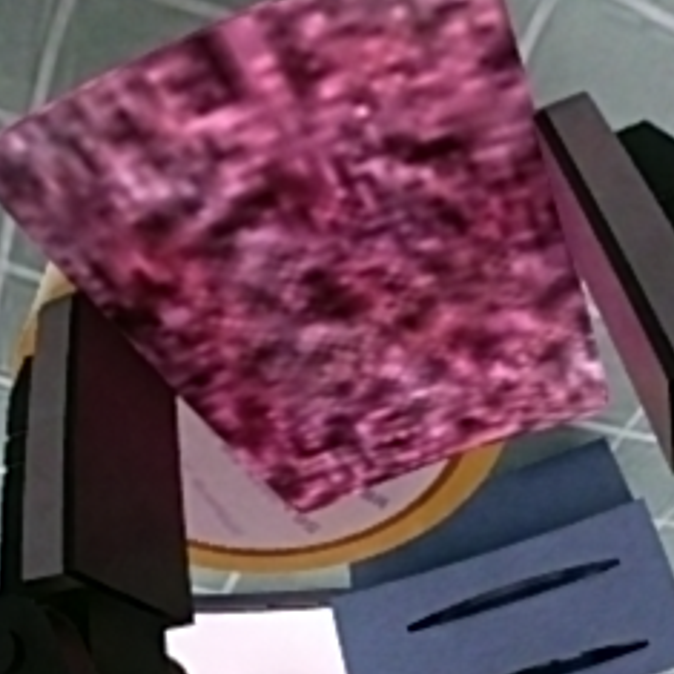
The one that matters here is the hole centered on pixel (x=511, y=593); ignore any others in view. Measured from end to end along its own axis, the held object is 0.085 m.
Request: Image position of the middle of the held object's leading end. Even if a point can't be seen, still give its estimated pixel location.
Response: (452, 460)
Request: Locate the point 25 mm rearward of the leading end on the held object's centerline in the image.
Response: (404, 384)
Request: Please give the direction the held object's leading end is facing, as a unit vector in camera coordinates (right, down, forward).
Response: [0.32, 0.70, 0.64]
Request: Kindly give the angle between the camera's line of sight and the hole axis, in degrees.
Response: 11
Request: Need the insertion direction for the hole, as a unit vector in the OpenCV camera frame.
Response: [0.25, 0.60, 0.76]
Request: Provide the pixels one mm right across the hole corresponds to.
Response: 3.9
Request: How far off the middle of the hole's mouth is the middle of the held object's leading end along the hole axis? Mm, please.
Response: Can't tell exactly when looking along the axis: about 64 to 86 mm. A side view would settle it.
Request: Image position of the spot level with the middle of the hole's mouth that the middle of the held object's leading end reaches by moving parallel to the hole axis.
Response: (512, 552)
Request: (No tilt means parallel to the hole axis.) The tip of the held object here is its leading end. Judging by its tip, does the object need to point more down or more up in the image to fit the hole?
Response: up
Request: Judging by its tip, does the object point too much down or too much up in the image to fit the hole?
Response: down
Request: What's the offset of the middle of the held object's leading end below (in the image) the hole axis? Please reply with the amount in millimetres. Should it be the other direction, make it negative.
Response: -10.9
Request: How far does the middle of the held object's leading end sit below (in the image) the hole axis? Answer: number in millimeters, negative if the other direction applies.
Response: -10.9
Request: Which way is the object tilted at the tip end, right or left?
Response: Right
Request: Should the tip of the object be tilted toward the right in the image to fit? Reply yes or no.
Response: no
